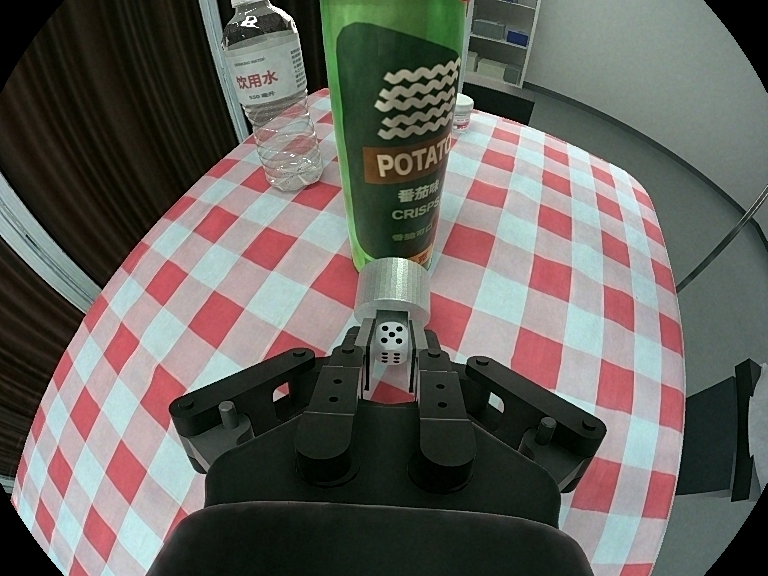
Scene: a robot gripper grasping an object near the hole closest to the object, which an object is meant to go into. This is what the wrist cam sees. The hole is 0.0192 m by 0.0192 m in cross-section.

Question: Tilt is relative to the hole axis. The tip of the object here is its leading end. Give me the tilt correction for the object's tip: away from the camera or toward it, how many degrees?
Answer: Toward the camera, 10°
